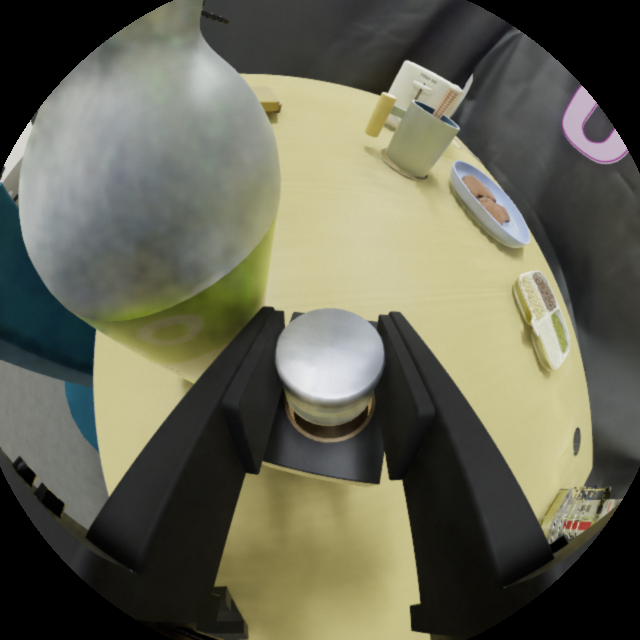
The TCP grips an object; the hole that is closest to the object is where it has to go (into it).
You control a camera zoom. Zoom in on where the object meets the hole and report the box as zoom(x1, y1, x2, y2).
zoom(260, 320, 430, 490)
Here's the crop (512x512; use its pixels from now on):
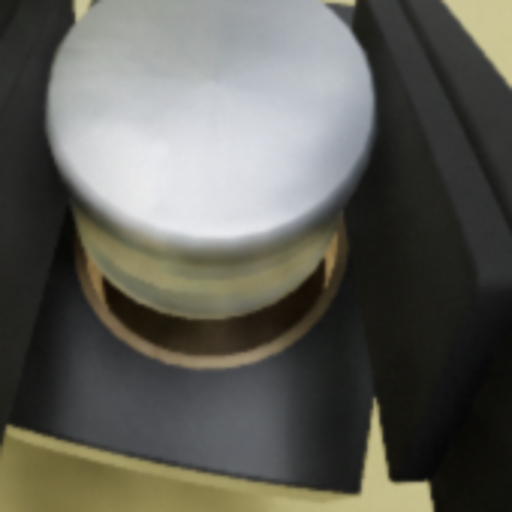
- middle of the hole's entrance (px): (210, 234)
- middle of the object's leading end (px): (206, 194)
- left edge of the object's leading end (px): (74, 201)
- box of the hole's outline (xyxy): [86, 127, 336, 356]
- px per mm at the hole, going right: 7.8
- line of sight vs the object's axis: 25°
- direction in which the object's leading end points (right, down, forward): [0.01, 0.64, 0.77]
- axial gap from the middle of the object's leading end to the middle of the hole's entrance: 15.8 mm
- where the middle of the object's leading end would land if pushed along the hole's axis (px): (210, 246)
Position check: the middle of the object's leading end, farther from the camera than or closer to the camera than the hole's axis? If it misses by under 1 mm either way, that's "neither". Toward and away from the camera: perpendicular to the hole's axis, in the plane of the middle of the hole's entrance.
closer
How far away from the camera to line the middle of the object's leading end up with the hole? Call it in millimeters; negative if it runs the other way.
1.7
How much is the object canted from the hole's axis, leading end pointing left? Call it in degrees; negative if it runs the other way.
3
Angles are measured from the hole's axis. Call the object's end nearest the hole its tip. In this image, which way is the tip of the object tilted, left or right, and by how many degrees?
Left, 3 degrees
